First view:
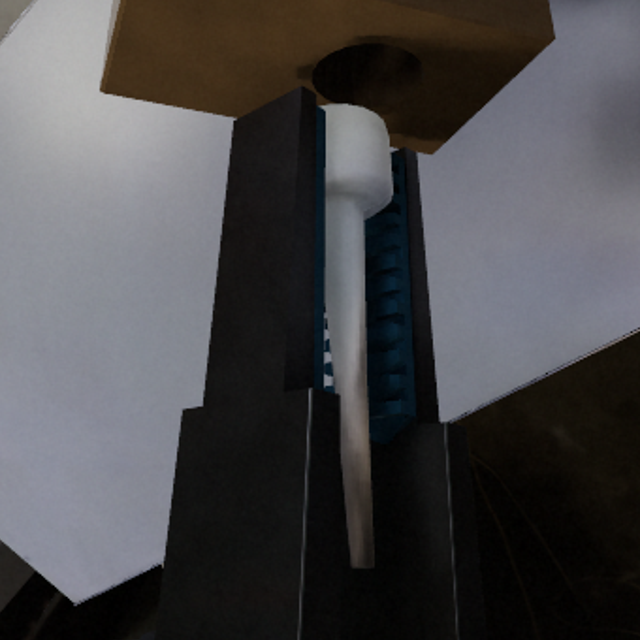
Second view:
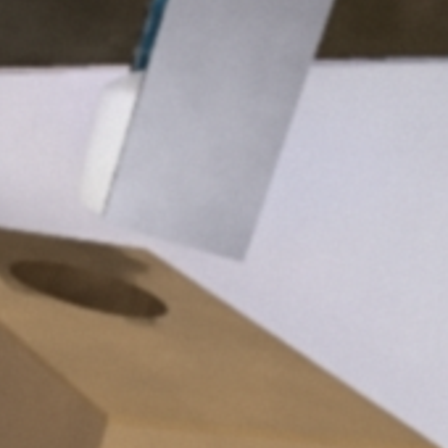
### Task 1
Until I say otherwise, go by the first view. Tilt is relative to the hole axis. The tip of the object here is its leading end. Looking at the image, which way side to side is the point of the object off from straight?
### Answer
Left

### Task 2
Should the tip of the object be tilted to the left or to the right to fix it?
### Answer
The tip should be tilted to the right.

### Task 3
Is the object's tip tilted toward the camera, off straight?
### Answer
No.

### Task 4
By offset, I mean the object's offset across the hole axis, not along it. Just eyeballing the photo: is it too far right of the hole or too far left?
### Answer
It's too far left.

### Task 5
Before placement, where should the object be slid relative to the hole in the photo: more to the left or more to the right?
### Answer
It should be slid more to the right.
